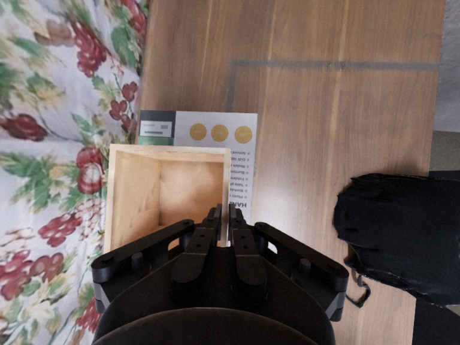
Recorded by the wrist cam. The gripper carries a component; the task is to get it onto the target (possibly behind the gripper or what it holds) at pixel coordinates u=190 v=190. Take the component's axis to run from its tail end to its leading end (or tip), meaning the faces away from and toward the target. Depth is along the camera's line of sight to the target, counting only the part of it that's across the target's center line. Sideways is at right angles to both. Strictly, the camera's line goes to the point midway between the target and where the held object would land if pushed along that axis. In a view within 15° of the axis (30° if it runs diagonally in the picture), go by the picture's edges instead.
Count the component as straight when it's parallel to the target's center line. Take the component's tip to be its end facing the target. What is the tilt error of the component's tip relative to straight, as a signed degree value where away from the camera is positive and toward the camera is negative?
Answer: +4°

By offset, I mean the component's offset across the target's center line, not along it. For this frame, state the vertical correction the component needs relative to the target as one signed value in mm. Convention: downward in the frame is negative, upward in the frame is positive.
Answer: +11.4 mm

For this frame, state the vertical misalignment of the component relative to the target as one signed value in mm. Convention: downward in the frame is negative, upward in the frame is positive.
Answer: -11.4 mm

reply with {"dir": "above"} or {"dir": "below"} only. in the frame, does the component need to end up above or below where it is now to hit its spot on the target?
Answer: {"dir": "above"}

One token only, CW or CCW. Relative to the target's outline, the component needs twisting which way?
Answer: CW

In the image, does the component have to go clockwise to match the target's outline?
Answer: Yes.

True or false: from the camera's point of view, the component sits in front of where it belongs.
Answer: True
